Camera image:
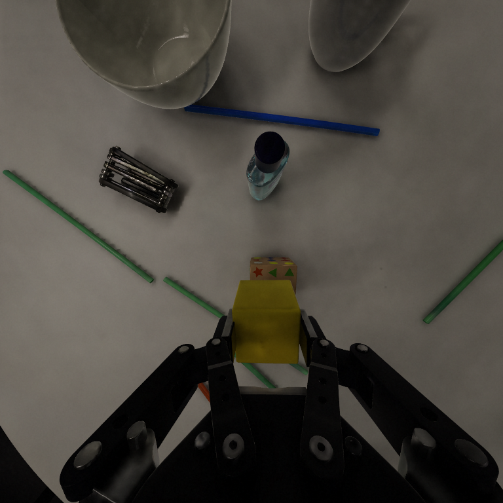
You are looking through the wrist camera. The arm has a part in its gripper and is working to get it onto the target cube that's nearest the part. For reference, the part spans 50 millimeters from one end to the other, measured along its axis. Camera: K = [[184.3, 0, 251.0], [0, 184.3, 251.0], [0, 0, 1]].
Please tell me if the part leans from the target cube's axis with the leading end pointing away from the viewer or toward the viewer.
toward
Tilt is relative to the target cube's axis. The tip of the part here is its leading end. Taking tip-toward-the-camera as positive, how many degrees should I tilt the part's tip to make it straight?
-10.1 degrees
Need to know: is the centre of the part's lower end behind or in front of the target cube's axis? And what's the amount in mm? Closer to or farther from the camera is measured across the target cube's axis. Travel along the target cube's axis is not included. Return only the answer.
3 mm behind
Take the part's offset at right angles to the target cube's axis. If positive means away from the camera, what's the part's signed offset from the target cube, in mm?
+3 mm
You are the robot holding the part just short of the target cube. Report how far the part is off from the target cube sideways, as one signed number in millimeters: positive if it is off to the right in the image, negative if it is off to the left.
-11 mm
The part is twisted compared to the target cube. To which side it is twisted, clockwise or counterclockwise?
Counterclockwise
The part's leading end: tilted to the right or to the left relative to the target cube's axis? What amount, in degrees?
2.5° right
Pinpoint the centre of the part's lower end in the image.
(265,301)
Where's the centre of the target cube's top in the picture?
(272,287)
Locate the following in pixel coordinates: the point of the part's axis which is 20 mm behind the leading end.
(265,314)
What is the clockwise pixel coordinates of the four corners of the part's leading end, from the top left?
(239,279), (290,279), (289,322), (242,321)
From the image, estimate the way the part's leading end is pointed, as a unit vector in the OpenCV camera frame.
[0.05, -0.30, 0.95]
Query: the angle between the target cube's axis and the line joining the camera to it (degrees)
19.0
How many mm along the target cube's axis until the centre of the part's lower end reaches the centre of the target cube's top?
Unclear at this size: probably 18 to 41 mm. A closer look would settle it.
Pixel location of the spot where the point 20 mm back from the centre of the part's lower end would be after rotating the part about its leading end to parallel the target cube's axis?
(266,310)
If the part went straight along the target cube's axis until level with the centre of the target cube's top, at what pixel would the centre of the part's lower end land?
(264,292)
